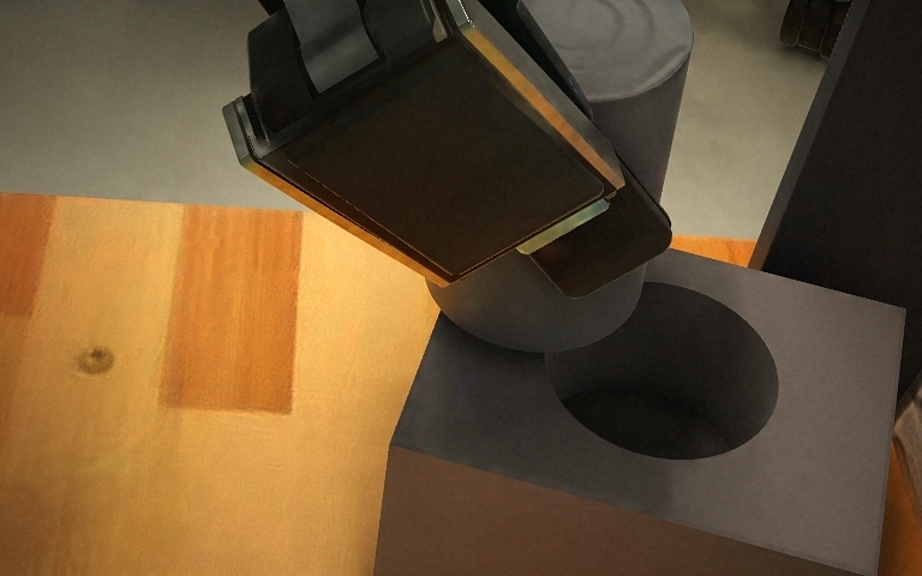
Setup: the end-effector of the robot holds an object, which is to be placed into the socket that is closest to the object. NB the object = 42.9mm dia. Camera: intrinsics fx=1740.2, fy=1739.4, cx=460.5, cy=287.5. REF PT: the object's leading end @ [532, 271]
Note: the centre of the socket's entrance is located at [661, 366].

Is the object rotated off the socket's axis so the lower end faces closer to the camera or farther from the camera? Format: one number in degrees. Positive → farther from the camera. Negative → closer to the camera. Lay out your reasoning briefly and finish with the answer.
Lower end at [532, 271]
50 mm back along its center line: [561, 71]
If it were straight, that would be at [571, 71]
The difference has a component of 2.2 px closer to the camera
At about 3.56 px/mm, that's 2.2 / 3.56 = 0.6 mm
Its upper end leans asin(0.6 / 50) = 1° that way, so its lower end points farther from the camera
Answer: 1
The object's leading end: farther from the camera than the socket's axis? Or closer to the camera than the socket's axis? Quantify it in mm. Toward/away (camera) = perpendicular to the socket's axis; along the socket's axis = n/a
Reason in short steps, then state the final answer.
Lower end at [532, 271], socket at [661, 366]
Gap along the axis ≈ 3.4 mm
Pushed straight in, it lands at [530, 283]
Its miss has a component of 49.8 px farther from the camera
Scale that way ≈ 3.71 px/mm
Offset = 49.8 / 3.71 = 13.4 mm
Answer: 13.4 mm farther
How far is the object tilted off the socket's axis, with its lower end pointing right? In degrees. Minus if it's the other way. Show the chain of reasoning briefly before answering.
Lower end at [532, 271]
50 mm back along its center line: [561, 71]
If it were straight, that would be at [571, 71]
The difference has a component of 10.0 px left
At about 5.72 px/mm, that's 10.0 / 5.72 = 1.7 mm
Its upper end leans asin(1.7 / 50) = 2° that way, so its lower end points right
Answer: 2
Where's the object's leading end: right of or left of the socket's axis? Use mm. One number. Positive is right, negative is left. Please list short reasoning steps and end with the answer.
Lower end at [532, 271], socket at [661, 366]
Gap along the axis ≈ 3.4 mm
Pushed straight in, it lands at [530, 283]
Its miss has a component of 147.1 px left
Scale that way ≈ 5.19 px/mm
Offset = 147.1 / 5.19 = 28.3 mm
Answer: -28.3
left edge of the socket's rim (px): [546, 338]
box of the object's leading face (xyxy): [423, 196, 641, 353]
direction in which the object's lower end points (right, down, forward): [-0.07, 0.69, 0.72]
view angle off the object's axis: 45°
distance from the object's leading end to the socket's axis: 31.4 mm
